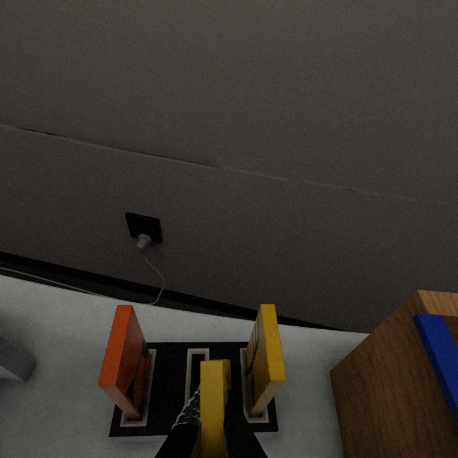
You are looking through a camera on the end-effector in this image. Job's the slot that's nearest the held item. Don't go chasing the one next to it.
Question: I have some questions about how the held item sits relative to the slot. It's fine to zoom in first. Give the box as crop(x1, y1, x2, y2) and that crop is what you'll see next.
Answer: crop(90, 188, 360, 458)
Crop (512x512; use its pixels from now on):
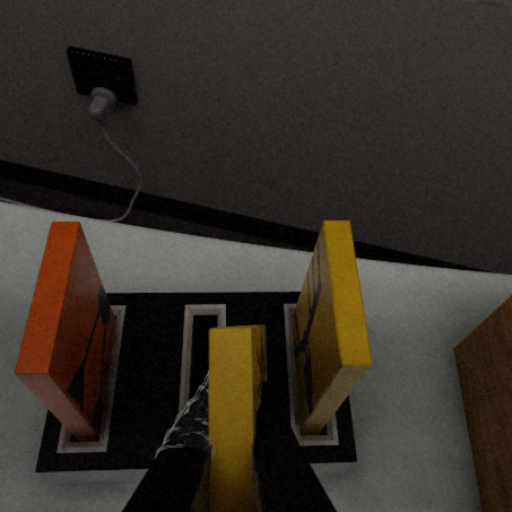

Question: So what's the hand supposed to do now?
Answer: Tilt the held item's rear end 6° right and 18° up in the image, pivoting on its lower end. Move the held item 16 mm left and 6 mm up in the image. Then push it straight in.

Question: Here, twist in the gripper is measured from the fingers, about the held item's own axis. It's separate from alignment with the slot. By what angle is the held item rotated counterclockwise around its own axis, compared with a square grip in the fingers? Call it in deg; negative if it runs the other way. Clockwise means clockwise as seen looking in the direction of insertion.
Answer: 1

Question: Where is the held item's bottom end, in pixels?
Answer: (256, 386)

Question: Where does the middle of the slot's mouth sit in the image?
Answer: (203, 370)

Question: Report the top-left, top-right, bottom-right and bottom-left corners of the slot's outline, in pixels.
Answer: (189, 310), (220, 309), (219, 440), (183, 442)

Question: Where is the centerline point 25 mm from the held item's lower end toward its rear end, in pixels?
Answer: (252, 397)

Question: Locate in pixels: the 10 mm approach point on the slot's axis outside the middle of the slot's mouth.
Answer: (203, 361)

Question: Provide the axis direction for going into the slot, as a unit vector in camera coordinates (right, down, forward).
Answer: [-0.07, 0.68, 0.73]

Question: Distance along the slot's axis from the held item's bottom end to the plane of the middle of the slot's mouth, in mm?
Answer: Unclear from nearly end-on: probably 0 to 10 mm. A side view would help.

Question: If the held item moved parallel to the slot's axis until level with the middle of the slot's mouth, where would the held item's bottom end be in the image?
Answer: (254, 393)

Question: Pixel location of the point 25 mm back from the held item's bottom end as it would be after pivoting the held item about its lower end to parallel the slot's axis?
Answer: (262, 362)
